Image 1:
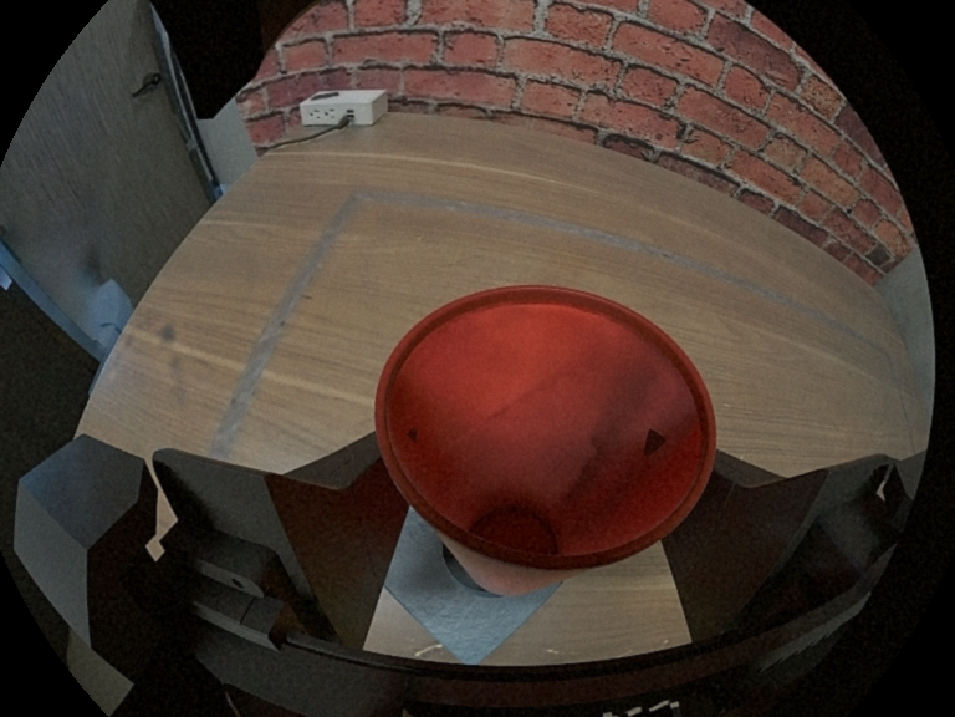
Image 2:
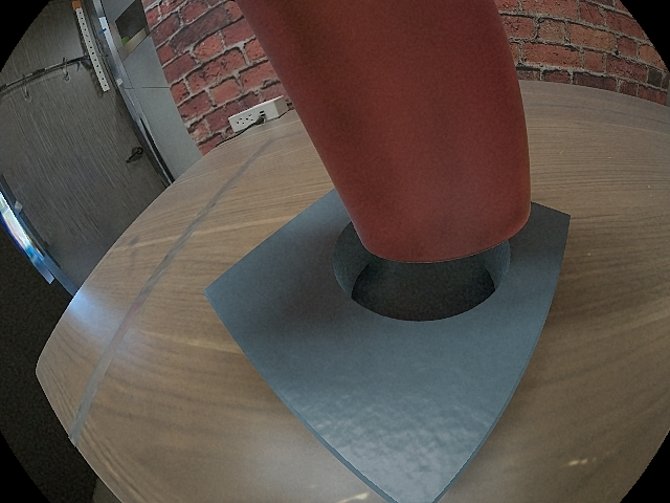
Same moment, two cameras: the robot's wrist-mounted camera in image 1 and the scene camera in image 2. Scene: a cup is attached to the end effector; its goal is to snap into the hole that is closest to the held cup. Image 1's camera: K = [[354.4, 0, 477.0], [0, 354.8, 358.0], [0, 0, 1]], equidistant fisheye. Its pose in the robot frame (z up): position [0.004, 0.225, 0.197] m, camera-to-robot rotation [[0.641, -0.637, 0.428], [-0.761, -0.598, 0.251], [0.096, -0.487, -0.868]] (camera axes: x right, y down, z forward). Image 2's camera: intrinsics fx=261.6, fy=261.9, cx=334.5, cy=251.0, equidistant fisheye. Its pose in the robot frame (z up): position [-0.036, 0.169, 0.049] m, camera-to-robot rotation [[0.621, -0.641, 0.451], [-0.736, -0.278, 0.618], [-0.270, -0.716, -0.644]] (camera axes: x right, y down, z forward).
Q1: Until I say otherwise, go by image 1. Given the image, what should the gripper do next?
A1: Swing the cup's rear end 6° to the right and 16° toward the bottom of the picture, pivoting on its leading end. Move the cup 7.6 mm to the left and 0.9 mm toward the top of the picture. Then guide it straight in.
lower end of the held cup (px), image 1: [510, 550]
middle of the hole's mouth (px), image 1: [494, 549]
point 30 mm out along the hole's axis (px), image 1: [503, 550]
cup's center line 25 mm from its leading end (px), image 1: [514, 538]
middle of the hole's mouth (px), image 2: [420, 241]
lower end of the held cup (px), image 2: [443, 214]
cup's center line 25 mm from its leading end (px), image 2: [421, 129]
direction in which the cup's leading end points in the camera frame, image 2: [0.36, 0.84, 0.40]
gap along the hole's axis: 9.5 mm
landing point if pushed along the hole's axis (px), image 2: [443, 238]
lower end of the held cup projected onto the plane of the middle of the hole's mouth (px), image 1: [507, 550]
